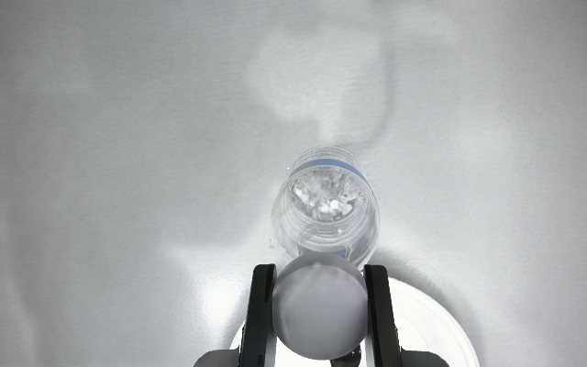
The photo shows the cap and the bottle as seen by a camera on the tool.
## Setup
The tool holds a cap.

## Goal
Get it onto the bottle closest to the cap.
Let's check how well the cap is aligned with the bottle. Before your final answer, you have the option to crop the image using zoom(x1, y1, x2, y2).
zoom(190, 117, 440, 367)
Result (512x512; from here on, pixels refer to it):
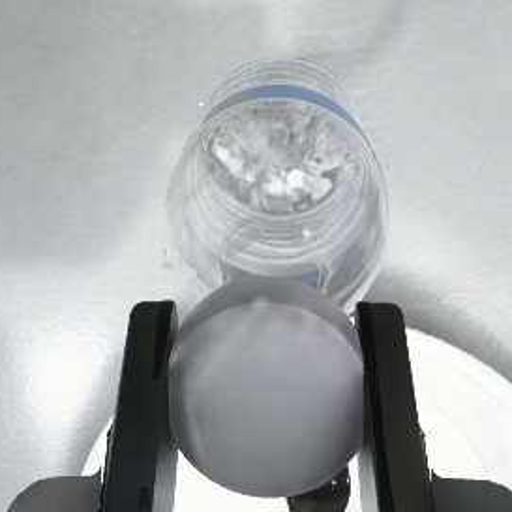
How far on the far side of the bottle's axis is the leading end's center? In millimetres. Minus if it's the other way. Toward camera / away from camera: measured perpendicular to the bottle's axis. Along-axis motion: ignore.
-6.8
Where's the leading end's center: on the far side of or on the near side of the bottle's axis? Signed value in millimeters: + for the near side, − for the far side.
6.8
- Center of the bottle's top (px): (273, 284)
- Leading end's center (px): (267, 367)
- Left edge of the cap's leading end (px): (170, 362)
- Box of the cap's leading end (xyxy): [170, 273, 366, 458]
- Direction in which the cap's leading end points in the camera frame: [0.07, -0.16, 0.98]
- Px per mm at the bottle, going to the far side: 4.5
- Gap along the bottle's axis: 57.3 mm
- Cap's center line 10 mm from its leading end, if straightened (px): (266, 398)
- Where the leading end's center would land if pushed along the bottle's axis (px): (273, 253)
